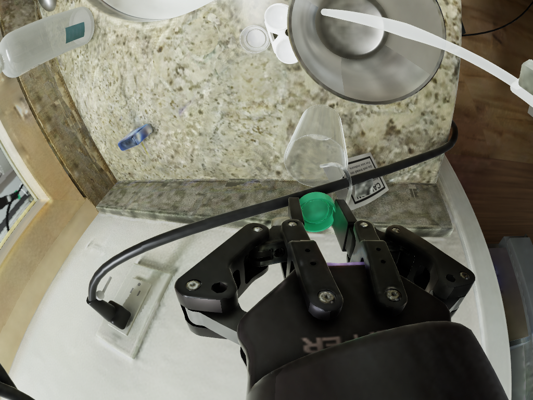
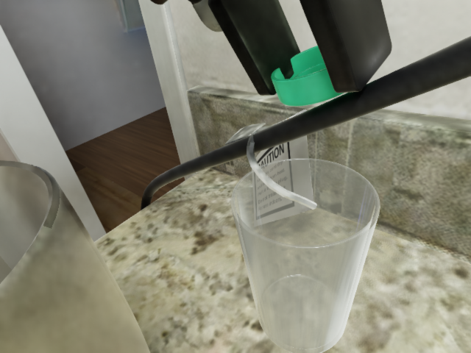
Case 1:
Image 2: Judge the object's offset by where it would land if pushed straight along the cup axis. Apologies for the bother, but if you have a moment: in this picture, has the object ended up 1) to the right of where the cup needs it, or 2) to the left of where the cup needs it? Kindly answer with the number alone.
1
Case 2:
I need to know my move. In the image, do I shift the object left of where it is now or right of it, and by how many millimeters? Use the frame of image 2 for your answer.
Left of it, 6 mm
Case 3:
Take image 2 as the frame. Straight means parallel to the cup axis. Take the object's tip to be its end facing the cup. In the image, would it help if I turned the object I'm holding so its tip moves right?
No
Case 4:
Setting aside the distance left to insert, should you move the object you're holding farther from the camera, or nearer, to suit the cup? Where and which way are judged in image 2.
Nearer
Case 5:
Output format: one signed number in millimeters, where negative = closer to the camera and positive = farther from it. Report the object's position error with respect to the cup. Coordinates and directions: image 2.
16
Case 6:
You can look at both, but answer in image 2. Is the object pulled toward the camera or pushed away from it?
pushed
